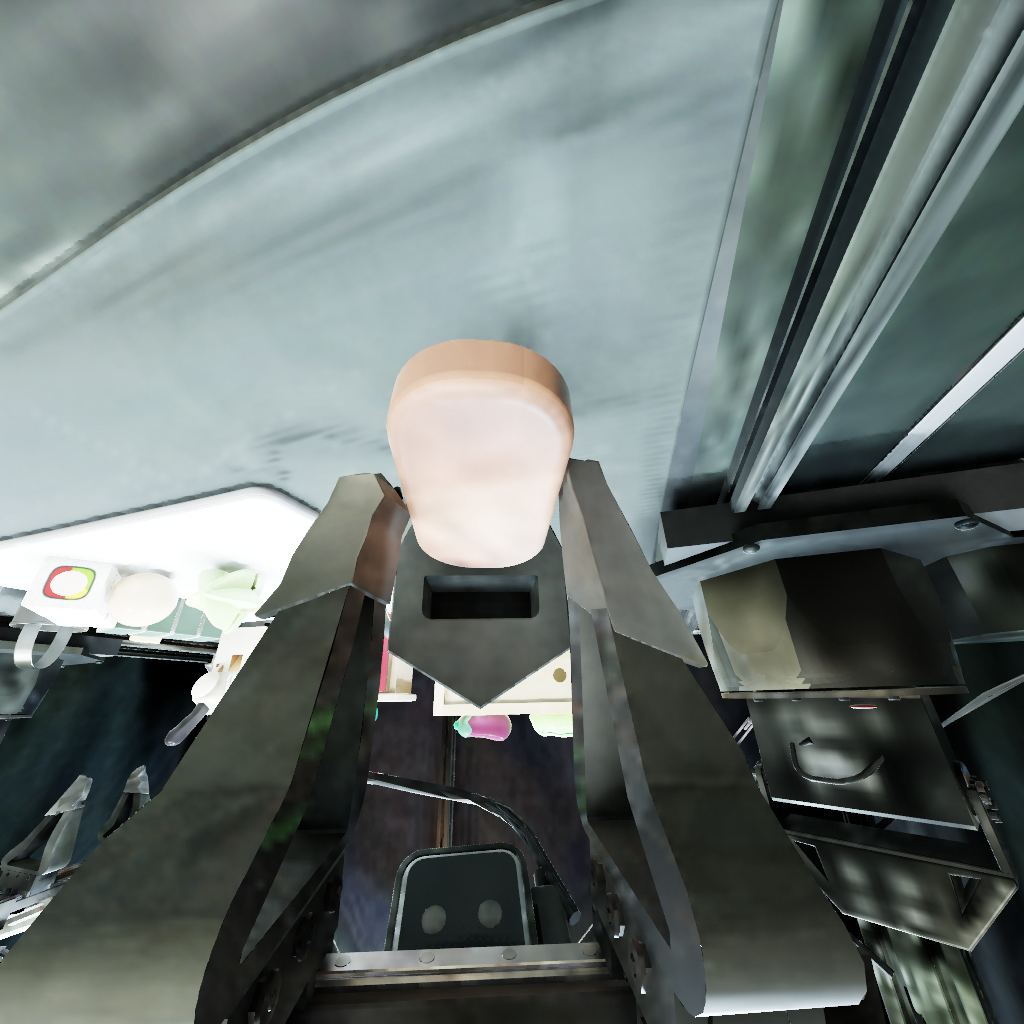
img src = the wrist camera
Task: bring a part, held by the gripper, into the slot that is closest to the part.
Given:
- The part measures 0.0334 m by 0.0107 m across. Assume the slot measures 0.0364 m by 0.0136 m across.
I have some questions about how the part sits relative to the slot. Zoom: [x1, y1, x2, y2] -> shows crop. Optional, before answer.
[340, 310, 710, 680]
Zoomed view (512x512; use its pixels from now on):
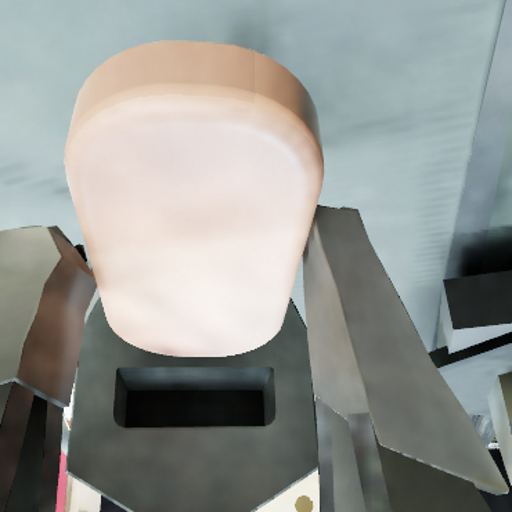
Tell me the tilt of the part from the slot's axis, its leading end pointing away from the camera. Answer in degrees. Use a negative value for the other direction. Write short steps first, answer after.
If it were straight, the part would be seen about 19° from end-on
It's seen about 26° from end-on
Its tail end leans 26 - 19 = 7° farther from the camera, so its leading end points closer to the camera
Answer: -7
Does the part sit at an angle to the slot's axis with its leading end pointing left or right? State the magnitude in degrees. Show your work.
Leading end at x=196, y=337
50 mm back along its center line: x=196, y=174
If it were straight, that would be at x=196, y=210
The difference has a component of 0.5 px left
At about 7.45 px/mm, that's 0.5 / 7.45 = 0.1 mm
Its tail end leans asin(0.1 / 50) = 0° that way
Answer: 0 degrees
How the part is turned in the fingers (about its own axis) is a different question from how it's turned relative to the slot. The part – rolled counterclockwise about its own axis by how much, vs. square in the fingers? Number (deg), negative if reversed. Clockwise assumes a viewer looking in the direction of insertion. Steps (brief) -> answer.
Across its leading end, its midline runs from x=157, y=336 to x=234, y=338
Square in the fingers, that would run from x=157, y=336 to x=234, y=337
So it's rolled about 1° clockwise
Answer: -1
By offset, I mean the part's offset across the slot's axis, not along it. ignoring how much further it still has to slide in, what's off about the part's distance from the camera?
it's too far
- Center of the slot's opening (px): x=195, y=396
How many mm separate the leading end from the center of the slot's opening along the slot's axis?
Unclear when looking along the axis: roughly 3 to 17 mm. A look from the side would settle it.
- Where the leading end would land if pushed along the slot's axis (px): x=196, y=354
